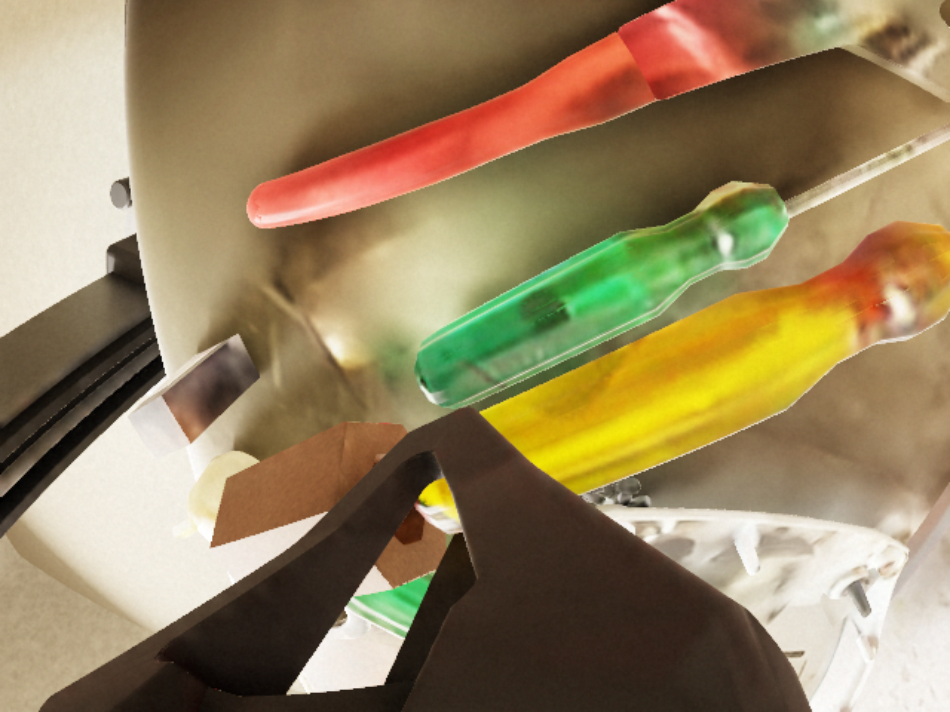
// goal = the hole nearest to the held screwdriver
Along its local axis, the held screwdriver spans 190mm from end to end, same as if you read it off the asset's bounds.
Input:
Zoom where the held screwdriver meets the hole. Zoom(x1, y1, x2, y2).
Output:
zoom(260, 152, 820, 712)
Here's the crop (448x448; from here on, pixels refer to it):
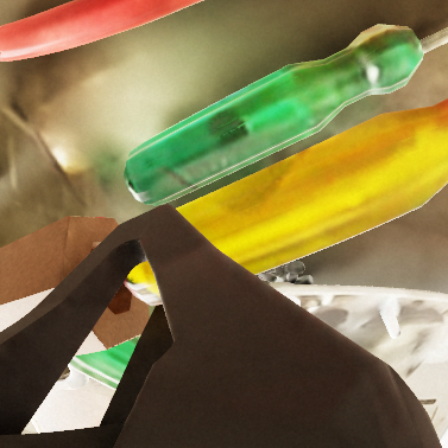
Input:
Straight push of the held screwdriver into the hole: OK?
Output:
No. Move the held screwdriver 6.1 mm away from the viewer. Then slide it straight in.
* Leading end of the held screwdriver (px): [131, 272]
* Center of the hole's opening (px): [111, 277]
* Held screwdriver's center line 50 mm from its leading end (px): [322, 198]
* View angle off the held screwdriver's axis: 57 deg
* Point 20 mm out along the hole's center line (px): [171, 256]
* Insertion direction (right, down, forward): [-0.84, 0.41, 0.36]
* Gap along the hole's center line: 10.7 mm
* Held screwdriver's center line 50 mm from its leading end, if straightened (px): [322, 197]
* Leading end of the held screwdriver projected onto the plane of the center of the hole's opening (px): [99, 283]
